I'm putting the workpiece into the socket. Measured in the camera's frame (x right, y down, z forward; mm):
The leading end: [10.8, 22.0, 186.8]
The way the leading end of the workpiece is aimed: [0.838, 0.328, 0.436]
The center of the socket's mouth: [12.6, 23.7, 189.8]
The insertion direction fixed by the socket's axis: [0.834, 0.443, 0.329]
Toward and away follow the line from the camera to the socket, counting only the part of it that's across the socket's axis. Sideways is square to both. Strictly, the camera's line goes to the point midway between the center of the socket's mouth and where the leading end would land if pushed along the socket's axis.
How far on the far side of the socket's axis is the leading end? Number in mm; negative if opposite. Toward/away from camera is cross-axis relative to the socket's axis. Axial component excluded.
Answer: -2.1

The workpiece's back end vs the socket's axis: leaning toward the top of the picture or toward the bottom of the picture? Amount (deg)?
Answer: 6° down

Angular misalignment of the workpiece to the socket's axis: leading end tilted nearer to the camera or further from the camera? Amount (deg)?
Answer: 6° further
